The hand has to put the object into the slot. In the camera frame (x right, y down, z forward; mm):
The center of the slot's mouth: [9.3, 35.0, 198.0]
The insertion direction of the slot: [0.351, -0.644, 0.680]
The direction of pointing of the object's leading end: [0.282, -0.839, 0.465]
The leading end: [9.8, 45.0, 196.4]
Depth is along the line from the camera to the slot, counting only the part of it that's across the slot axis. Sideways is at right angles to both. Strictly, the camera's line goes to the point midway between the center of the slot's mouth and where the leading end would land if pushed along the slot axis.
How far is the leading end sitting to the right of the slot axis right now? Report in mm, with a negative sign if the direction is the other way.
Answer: 4.4
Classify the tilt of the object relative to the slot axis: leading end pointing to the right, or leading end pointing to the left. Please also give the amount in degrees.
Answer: left, 6.3°
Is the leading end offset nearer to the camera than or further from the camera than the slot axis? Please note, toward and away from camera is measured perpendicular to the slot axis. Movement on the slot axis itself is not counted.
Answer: further
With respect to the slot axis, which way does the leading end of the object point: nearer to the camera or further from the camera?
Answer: nearer
